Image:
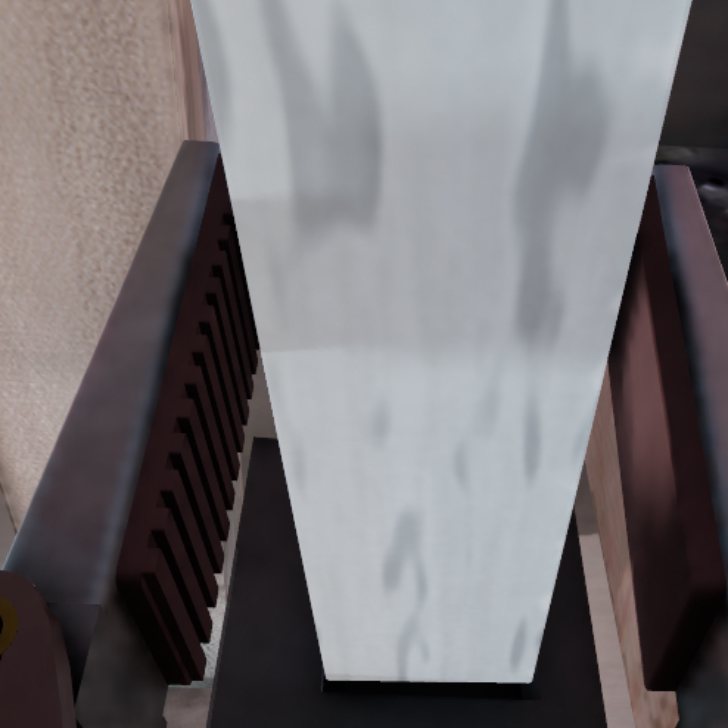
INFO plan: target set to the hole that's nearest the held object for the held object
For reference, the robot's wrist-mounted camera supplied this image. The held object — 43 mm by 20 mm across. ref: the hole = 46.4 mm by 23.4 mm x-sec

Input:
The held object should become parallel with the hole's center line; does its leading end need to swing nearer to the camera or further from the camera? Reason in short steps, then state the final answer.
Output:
Leading end at [430, 640]
50 mm back along its center line: [433, 502]
If it were straight, that would be at [461, 473]
The difference has a component of 30.5 px nearer to the camera
At about 4.11 px/mm, that's 30.5 / 4.11 = 7.4 mm
Its rear end leans asin(7.4 / 50) = 9° that way, so its leading end points further from the camera
=> Nearer
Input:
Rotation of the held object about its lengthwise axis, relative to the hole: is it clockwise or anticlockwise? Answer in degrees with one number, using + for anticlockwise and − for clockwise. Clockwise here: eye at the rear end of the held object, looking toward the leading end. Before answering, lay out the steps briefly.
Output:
Across its leading end, its midline runs from [329, 638] to [530, 641]
Matched to the hole, that would run from [329, 640] to [530, 639]
So it's rolled about 1° clockwise
=> -1
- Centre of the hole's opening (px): [432, 650]
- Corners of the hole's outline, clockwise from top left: [327, 602], [532, 613], [540, 700], [320, 692]
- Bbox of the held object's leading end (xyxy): [325, 598, 532, 684]
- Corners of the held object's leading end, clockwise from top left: [333, 598], [528, 601], [532, 684], [325, 681]
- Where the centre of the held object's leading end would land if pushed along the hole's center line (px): [428, 650]
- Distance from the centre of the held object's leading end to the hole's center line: 0.8 mm
